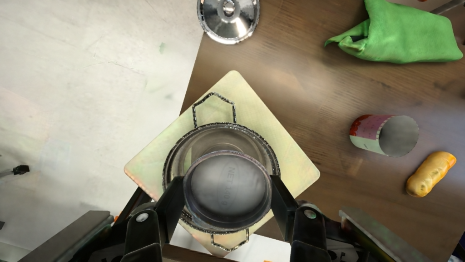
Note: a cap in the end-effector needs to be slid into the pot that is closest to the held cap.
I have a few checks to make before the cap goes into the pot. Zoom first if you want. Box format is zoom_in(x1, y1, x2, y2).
zoom_in(120, 40, 330, 250)
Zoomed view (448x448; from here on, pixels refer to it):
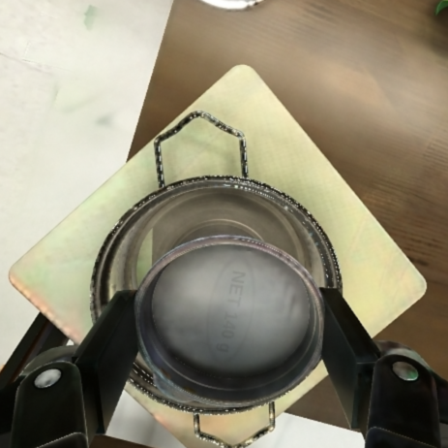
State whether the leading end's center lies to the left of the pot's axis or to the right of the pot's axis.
right
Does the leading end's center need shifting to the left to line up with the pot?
yes
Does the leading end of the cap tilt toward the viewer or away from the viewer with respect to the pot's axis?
toward
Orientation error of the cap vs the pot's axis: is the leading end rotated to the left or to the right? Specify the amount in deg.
right, 5°
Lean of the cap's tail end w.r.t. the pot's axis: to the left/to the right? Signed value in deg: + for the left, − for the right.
5
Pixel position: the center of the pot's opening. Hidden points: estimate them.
[218, 301]
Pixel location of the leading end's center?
[230, 312]
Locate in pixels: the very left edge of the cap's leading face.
[150, 311]
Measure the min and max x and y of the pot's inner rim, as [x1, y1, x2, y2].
[94, 180, 337, 410]
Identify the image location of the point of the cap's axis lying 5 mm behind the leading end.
[229, 321]
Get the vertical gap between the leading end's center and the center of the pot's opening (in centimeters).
1.0 cm
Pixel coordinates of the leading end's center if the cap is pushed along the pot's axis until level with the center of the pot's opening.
[229, 300]
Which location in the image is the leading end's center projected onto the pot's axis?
[218, 313]
